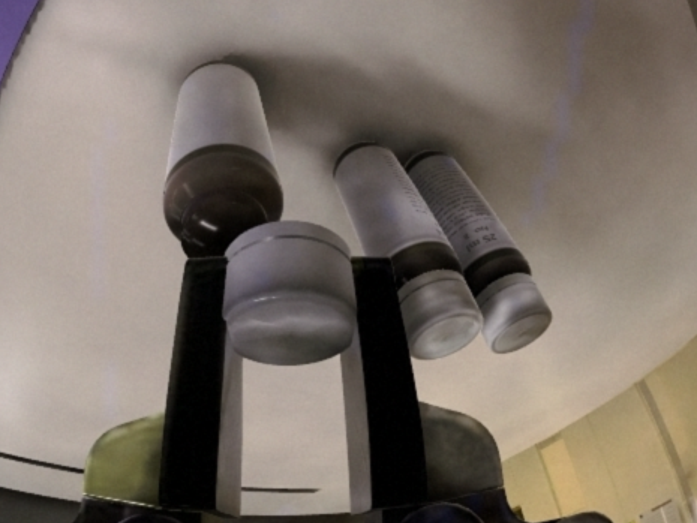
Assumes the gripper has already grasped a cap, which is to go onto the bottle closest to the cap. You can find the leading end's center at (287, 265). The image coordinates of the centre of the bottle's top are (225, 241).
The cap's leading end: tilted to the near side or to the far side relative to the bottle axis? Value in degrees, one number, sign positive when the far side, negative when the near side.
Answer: -3
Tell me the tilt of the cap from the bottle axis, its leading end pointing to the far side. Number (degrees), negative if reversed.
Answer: -3
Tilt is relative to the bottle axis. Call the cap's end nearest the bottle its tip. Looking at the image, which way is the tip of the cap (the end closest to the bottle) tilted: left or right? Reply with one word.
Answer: right
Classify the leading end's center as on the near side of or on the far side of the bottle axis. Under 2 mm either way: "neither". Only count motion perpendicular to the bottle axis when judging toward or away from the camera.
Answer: neither
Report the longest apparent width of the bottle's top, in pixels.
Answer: 89 px
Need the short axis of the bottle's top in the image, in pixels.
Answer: 66 px
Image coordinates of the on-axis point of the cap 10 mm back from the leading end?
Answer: (289, 316)
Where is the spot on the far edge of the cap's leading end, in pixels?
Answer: (289, 303)
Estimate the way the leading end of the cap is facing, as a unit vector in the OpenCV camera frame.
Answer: [-0.01, -0.80, 0.60]
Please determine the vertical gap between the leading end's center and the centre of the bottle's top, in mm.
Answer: 8.6 mm
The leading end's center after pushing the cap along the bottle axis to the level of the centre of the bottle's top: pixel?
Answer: (281, 231)
